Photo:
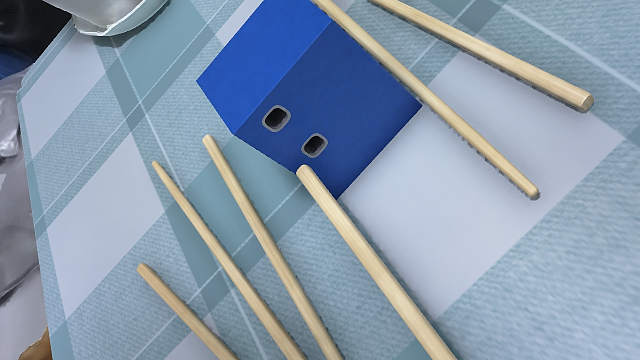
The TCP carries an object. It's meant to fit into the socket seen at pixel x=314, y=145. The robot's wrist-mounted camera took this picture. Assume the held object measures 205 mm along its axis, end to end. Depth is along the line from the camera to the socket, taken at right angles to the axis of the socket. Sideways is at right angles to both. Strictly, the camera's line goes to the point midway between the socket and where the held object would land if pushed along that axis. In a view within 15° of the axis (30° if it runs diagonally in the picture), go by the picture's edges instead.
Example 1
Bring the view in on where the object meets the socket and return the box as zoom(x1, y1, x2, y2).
zoom(250, 130, 350, 230)
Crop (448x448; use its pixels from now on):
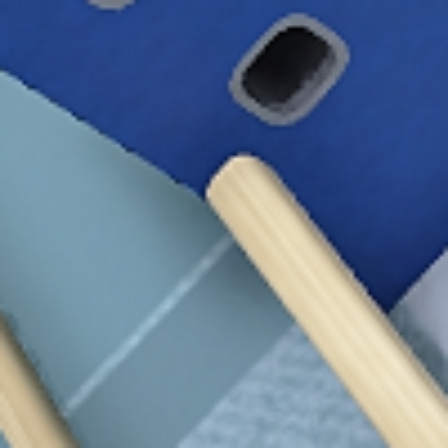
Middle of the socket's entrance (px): [289, 70]
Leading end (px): [237, 181]
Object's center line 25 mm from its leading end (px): [380, 372]
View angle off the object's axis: 44°
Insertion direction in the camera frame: [-0.44, -0.55, 0.71]
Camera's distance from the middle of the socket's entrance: 23.5 cm
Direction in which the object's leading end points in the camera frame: [-0.44, -0.57, 0.70]
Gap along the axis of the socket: 2.7 mm
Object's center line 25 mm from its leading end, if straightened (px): [382, 368]
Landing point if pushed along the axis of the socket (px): [223, 162]
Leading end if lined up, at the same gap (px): [304, 88]
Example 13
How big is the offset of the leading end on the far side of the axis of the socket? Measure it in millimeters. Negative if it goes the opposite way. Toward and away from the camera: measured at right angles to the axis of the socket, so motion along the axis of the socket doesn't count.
3.3
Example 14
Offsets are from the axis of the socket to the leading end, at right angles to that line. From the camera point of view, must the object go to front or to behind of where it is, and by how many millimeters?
To front, 3.3 mm
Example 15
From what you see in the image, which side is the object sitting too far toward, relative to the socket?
The left
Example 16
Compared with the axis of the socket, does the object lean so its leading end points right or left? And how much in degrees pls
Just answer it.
Right, 1°
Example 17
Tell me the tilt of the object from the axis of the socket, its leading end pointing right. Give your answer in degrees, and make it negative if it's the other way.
1
